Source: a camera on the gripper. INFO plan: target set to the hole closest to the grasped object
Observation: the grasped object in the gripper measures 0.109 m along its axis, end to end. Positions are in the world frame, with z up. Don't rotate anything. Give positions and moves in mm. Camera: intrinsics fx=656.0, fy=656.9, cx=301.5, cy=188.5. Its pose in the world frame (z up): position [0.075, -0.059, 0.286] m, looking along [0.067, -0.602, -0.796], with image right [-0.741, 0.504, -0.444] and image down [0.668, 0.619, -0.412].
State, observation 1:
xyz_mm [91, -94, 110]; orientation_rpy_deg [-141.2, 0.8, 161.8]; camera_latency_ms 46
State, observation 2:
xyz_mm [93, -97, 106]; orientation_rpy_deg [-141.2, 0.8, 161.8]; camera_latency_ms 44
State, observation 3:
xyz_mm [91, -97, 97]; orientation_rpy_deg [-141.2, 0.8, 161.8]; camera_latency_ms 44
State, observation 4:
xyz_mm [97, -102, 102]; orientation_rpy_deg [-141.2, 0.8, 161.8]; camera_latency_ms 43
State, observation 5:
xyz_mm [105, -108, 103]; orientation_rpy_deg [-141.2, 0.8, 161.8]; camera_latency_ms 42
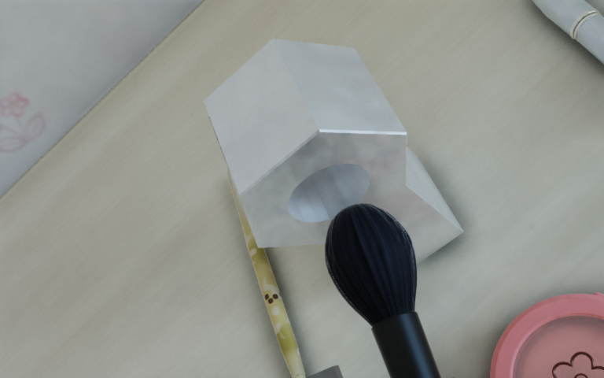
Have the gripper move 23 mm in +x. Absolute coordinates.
[128, -108, 103]

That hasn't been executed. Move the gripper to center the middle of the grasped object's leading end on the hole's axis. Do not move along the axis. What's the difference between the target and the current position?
[3, -1, 6]
